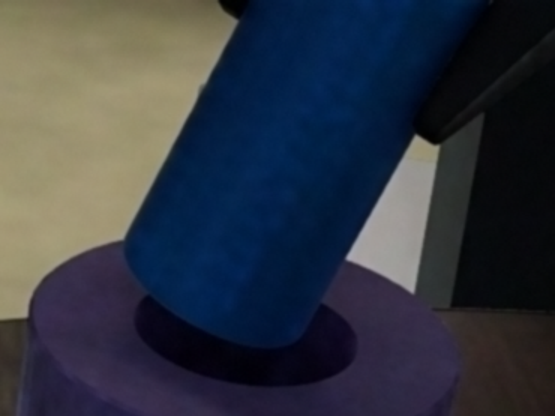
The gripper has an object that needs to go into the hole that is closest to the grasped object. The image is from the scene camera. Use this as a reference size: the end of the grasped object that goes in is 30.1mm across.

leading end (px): (211, 289)
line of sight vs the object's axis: 65.8°
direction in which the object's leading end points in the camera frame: [-0.43, 0.80, 0.43]
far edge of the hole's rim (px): (253, 280)

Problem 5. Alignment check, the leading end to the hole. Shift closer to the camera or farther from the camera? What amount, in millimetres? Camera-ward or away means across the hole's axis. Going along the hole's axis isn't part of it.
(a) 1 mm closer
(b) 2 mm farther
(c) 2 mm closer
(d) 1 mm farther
b

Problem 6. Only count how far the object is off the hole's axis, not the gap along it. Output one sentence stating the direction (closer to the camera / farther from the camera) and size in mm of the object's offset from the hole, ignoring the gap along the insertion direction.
The object is 2 mm closer to the camera.
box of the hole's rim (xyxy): [133, 277, 358, 386]
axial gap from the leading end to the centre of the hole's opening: 7 mm
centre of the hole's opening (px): (246, 330)
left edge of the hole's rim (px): (133, 314)
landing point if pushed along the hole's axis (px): (205, 329)

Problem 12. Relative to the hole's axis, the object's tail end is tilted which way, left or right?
right
